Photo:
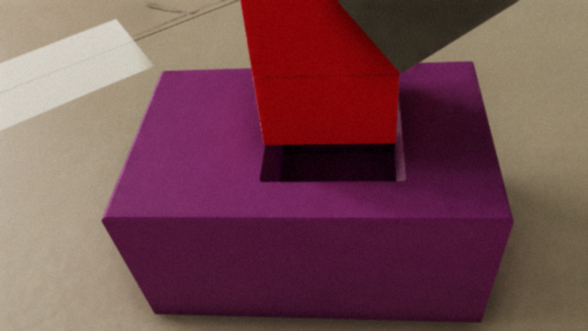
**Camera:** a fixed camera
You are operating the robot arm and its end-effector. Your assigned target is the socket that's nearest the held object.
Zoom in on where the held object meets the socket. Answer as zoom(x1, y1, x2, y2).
zoom(180, 0, 480, 300)
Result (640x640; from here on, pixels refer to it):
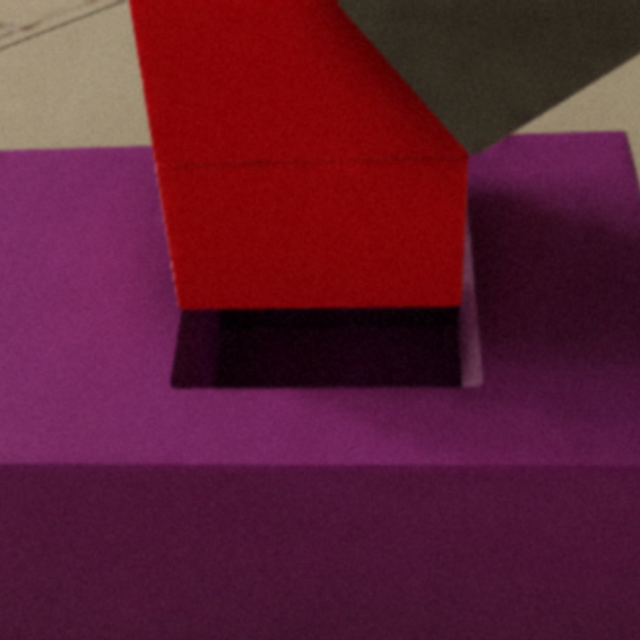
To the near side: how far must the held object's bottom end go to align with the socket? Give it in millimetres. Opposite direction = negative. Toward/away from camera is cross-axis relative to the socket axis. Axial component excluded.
5
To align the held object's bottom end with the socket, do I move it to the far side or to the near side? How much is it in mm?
5 mm to the near side
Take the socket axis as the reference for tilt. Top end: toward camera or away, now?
away
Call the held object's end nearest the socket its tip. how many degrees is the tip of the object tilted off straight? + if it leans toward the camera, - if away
+5°
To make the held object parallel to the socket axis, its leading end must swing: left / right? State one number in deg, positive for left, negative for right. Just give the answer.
0
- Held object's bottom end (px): [323, 226]
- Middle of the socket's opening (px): [327, 280]
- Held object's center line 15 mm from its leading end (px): [317, 117]
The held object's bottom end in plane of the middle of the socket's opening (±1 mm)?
No
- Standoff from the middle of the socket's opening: 5 mm
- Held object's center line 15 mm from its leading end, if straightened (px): [317, 124]
